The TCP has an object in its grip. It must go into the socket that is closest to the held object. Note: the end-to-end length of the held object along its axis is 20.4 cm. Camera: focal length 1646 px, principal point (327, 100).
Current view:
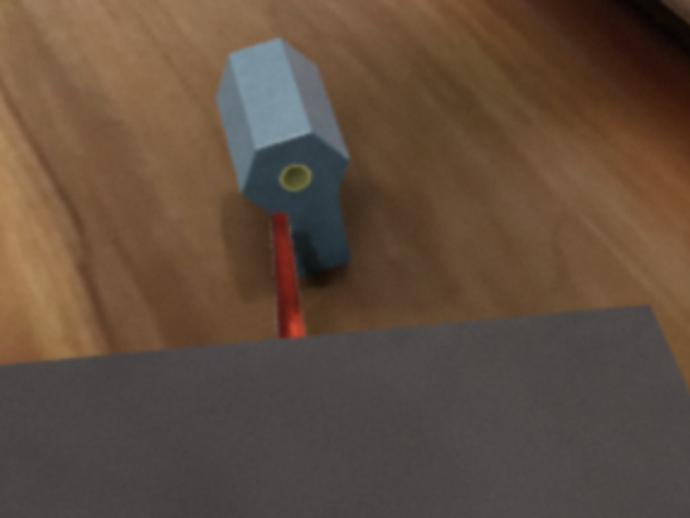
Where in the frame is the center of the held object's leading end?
(279, 216)

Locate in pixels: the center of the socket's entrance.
(295, 177)

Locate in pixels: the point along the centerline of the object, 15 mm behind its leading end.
(283, 271)

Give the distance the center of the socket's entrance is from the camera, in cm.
31.3 cm

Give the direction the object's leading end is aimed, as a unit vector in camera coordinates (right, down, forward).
[-0.08, -0.61, 0.79]

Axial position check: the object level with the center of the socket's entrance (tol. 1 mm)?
no

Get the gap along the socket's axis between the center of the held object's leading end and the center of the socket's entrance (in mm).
9.9 mm

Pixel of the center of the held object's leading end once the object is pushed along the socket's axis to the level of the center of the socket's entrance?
(270, 183)

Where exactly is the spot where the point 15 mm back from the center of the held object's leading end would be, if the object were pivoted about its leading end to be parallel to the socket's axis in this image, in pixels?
(294, 268)

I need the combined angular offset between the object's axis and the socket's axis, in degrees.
8 degrees
